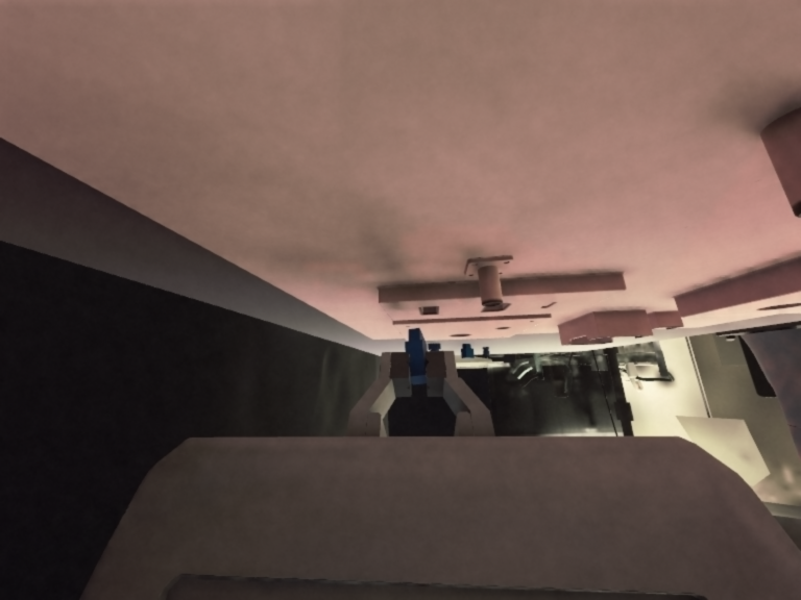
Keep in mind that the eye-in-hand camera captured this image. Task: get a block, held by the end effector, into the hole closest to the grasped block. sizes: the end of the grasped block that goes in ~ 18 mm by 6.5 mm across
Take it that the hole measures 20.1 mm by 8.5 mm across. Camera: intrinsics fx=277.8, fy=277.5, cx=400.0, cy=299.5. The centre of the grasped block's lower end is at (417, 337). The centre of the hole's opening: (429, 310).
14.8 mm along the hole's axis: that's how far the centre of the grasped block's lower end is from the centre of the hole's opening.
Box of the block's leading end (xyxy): [408, 327, 426, 346]
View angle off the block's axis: 57°
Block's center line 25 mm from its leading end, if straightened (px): (419, 383)
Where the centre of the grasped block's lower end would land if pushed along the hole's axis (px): (416, 311)
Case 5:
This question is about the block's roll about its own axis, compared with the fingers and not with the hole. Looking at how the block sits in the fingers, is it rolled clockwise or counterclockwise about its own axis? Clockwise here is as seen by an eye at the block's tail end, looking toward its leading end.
Counterclockwise
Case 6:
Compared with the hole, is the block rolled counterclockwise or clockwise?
Counterclockwise
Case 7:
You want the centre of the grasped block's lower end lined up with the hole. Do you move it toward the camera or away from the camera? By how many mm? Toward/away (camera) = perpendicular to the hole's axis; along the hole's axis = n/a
Hard to tell from this view: probably between 4.0 mm toward and 9.0 mm away. A closer look or another angle would help.
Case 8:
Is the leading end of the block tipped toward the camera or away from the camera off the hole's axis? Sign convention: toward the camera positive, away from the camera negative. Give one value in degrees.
-26
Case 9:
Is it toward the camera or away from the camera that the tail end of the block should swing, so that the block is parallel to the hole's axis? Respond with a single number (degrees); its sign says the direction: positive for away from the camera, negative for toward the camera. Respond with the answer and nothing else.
+26
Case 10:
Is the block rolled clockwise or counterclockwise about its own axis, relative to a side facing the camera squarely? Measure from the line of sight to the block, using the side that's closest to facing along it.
Counterclockwise
